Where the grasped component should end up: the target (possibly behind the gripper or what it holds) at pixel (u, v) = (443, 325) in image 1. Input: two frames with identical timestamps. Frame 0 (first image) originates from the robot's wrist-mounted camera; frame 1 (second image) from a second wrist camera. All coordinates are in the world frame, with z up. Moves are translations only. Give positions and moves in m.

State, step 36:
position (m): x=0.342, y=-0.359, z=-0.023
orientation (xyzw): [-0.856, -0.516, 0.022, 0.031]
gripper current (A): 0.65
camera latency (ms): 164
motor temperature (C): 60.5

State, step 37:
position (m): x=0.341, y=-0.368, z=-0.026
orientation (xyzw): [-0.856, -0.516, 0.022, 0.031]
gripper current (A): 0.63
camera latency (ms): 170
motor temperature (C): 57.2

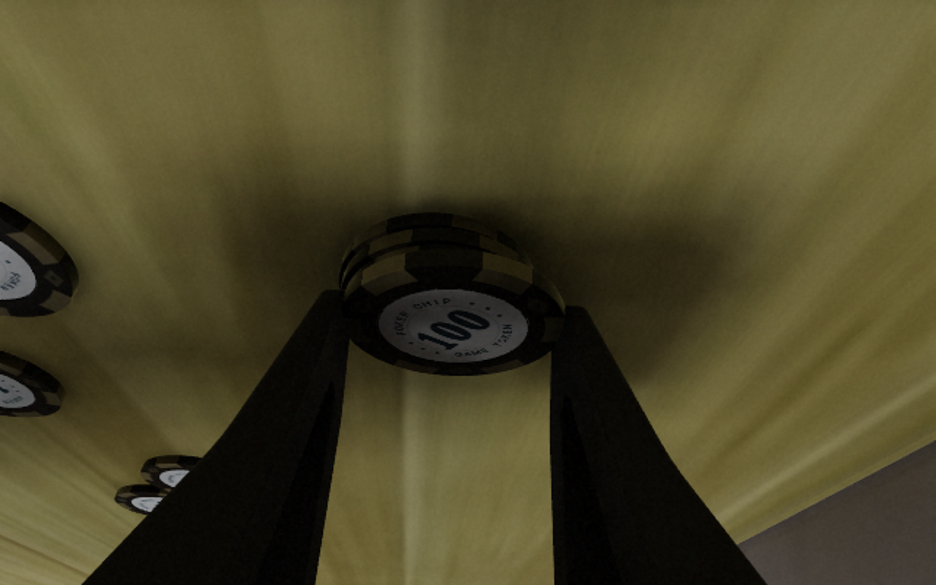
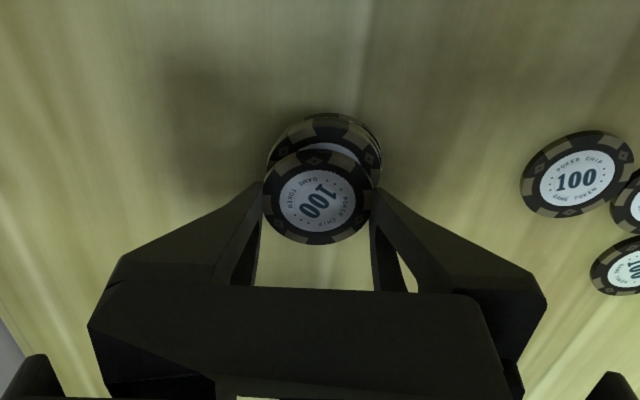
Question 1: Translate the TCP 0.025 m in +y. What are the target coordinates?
x=0.341, y=-0.343, z=-0.026
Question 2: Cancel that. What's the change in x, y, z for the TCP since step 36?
x=-0.001, y=-0.009, z=-0.003
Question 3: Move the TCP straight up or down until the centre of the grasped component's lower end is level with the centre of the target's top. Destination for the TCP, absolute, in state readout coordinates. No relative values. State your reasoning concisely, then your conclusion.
Now at x=0.341, y=-0.368, z=-0.026
Move by x=0.000, y=0.000, z=-0.003
x: 0.341 + 0.000 = 0.341
y: -0.368 + 0.000 = -0.368
z: -0.026 - 0.003 = -0.029
Final answer: x=0.341, y=-0.368, z=-0.029
